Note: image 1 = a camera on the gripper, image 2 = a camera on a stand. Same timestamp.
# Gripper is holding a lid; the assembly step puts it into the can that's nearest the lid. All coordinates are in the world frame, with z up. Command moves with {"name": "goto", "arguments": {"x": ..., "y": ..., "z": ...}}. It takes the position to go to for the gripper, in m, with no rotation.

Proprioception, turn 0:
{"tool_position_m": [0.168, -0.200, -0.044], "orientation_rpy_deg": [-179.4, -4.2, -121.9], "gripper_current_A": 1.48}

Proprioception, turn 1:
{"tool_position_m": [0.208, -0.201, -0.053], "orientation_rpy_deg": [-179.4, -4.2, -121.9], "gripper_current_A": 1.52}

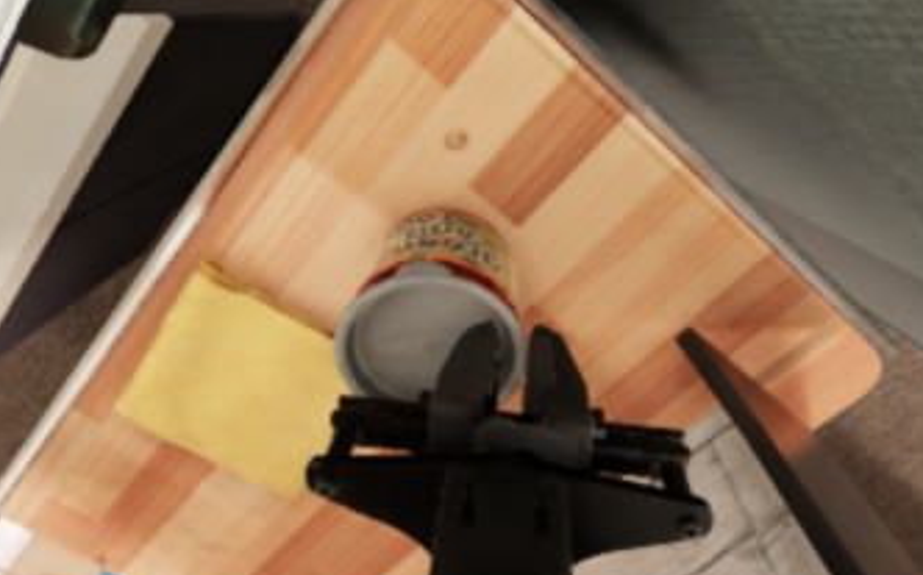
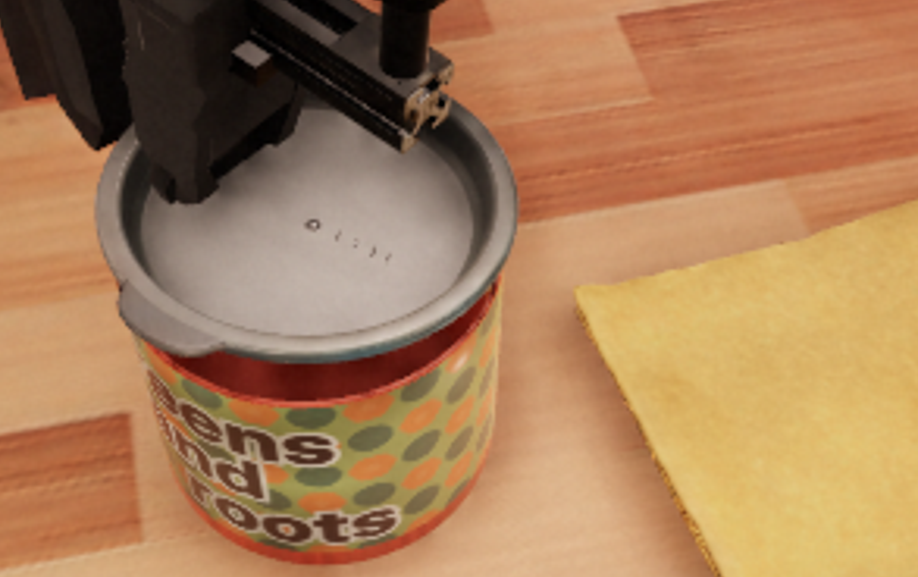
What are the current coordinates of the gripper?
[0.208, -0.201, -0.053]

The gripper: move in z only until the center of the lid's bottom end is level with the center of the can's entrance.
{"name": "goto", "arguments": {"x": 0.208, "y": -0.201, "z": -0.059}}
